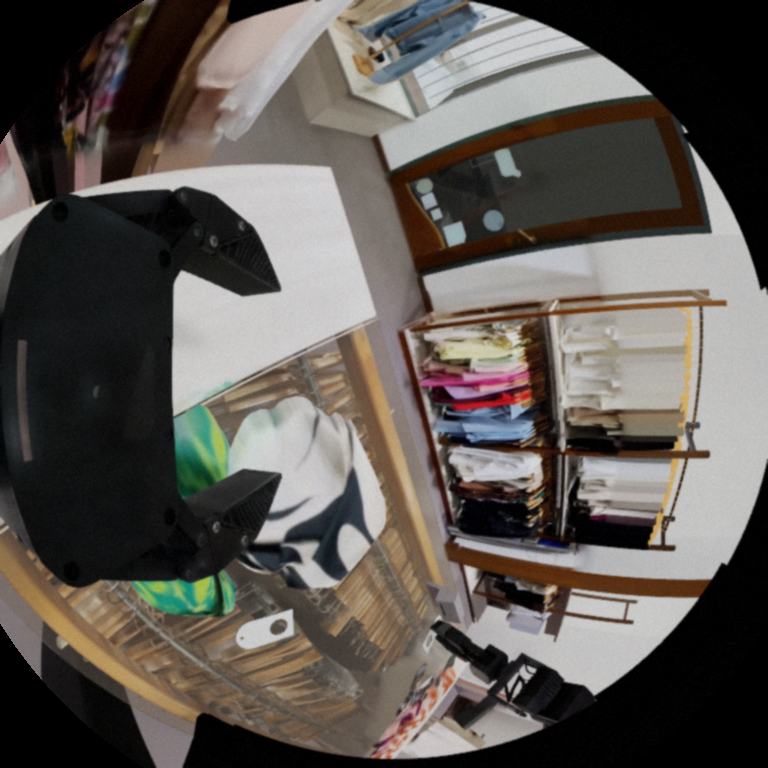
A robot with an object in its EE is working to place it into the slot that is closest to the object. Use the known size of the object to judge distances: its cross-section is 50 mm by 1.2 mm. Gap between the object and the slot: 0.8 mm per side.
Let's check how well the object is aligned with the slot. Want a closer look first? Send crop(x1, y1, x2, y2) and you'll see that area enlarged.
crop(380, 570, 480, 670)
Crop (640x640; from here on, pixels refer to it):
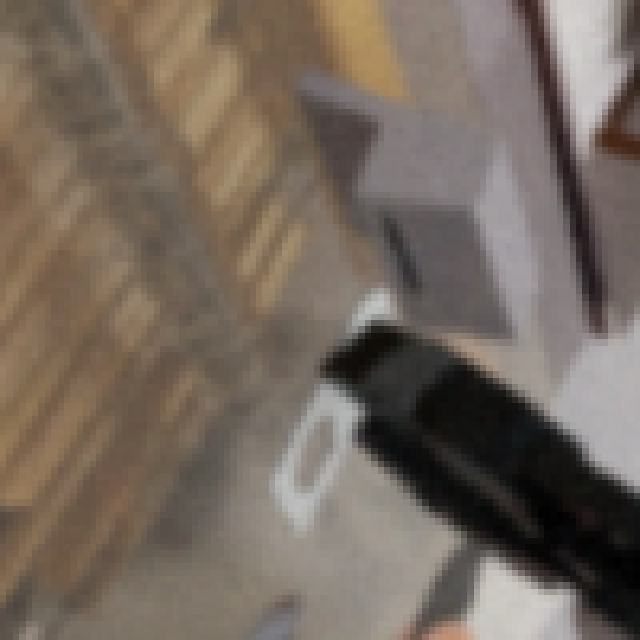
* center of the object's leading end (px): (387, 297)
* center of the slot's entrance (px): (401, 255)
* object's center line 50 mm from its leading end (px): (330, 417)
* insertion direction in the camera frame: [0.41, -0.41, 0.81]
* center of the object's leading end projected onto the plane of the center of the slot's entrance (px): (399, 268)

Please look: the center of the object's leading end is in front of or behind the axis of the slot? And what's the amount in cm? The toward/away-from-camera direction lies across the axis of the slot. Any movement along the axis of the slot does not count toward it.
Can't tell exactly from this view: somewhere between 0.50 cm in front and 1.90 cm behind. I'd look again from closer, or from another side.

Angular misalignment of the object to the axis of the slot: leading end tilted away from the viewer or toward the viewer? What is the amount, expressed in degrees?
0°

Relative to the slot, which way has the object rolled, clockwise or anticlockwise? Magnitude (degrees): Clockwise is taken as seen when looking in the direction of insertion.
0°
